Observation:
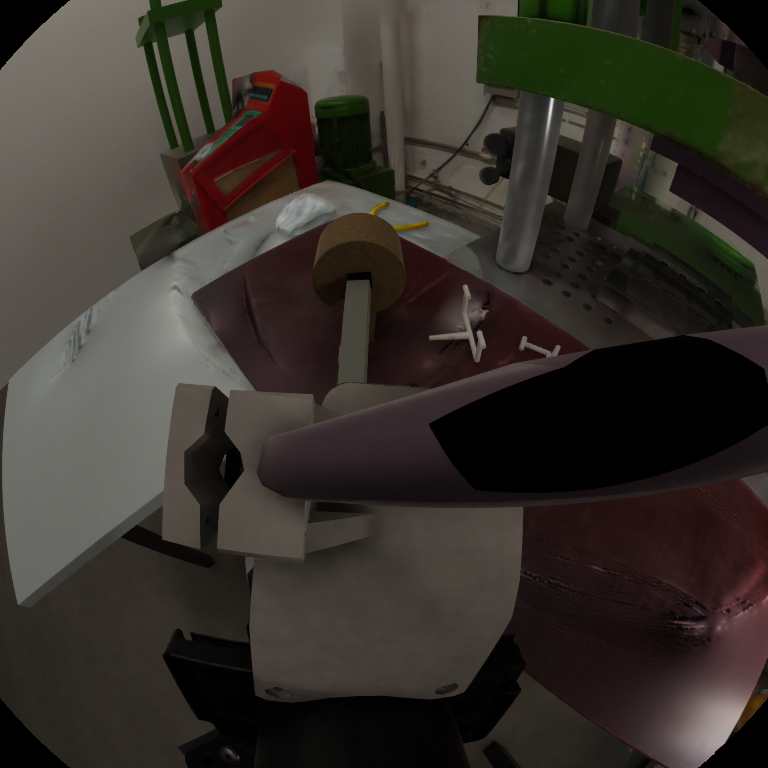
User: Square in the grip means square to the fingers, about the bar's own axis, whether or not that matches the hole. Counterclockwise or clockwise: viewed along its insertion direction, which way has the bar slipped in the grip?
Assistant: It has slipped counterclockwise in the grip.
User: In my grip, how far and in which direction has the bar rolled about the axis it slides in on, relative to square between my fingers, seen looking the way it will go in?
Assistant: 13.0° counterclockwise
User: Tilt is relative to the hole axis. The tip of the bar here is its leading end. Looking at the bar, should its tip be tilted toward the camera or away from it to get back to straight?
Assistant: away
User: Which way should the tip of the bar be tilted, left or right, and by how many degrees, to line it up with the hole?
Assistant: Left, 2.8 degrees
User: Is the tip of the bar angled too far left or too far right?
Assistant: Too far right
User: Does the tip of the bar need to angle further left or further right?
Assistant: Further left
